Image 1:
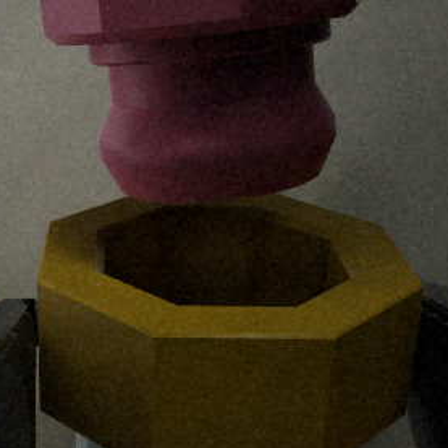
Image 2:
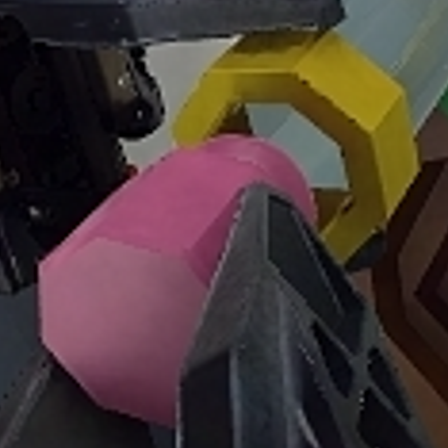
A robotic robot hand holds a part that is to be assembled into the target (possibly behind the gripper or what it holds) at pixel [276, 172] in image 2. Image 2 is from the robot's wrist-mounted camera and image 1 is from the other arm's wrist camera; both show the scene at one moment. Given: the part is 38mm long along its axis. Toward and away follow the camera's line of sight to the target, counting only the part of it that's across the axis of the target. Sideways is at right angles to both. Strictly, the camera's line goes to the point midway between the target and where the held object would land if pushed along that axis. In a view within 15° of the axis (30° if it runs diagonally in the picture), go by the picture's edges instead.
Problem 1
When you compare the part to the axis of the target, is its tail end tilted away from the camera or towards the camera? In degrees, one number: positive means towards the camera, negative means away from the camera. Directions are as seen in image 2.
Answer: 11
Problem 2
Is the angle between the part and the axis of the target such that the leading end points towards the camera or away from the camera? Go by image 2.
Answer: away
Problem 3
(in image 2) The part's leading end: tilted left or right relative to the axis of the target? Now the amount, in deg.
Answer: left, 1°
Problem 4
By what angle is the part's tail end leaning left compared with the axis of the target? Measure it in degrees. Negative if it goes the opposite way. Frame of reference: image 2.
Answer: -1
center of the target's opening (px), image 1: (223, 250)
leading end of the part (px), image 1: (219, 181)
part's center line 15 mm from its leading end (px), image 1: (205, 17)
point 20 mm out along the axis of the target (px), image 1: (235, 42)
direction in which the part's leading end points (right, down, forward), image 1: [0.11, 0.96, 0.25]
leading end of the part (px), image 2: (253, 193)
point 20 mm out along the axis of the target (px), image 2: (213, 248)
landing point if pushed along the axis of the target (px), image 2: (274, 168)
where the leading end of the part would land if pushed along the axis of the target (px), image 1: (215, 250)
